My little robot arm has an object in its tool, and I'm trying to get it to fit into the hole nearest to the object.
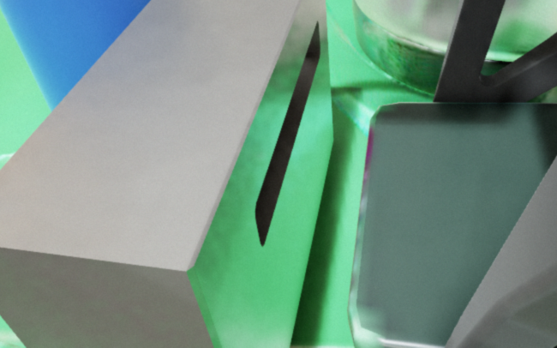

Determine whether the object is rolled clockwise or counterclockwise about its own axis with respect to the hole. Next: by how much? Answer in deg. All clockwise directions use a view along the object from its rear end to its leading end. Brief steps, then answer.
Across its leading end, its midline runs from (345, 336) to (371, 118)
Matched to the hole, that would run from (345, 335) to (371, 119)
So it's rolled about 1° counterclockwise
So: 1° counterclockwise
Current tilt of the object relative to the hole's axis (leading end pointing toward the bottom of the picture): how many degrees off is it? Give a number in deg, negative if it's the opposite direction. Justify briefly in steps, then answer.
Leading end at (360, 205)
30 mm back along its center line: (487, 212)
If it were straight, that would be at (487, 216)
The difference has a component of 3.6 px toward the top of the picture
At about 4.17 px/mm, that's 3.6 / 4.17 = 0.9 mm
Its rear end leans asin(0.9 / 30) = 2° that way, so its leading end points toward the bottom of the picture
So: +2
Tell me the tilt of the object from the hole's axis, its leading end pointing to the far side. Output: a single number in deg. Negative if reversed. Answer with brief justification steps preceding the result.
Leading end at (360, 205)
30 mm back along its center line: (487, 212)
If it were straight, that would be at (487, 216)
The difference has a component of 0.3 px to the near side
At about 0.77 px/mm, that's 0.3 / 0.77 = 0.4 mm
Its rear end leans asin(0.4 / 30) = 1° that way, so its leading end points to the far side
So: +1
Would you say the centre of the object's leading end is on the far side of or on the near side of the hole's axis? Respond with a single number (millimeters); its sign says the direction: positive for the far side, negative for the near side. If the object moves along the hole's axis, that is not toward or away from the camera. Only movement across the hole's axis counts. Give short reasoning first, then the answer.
Leading end at (360, 205), hole at (295, 112)
Gap along the axis ≈ 18.9 mm
Pushed straight in, it lands at (288, 199)
Its miss has a component of 1.6 px to the near side
Scale that way ≈ 0.77 px/mm
Offset = 1.6 / 0.77 = 2.1 mm
So: -2.1
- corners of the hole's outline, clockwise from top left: (318, 17), (320, 53), (262, 252), (253, 210)
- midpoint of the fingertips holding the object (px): (457, 219)
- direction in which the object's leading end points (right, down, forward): [-0.96, -0.02, 0.28]
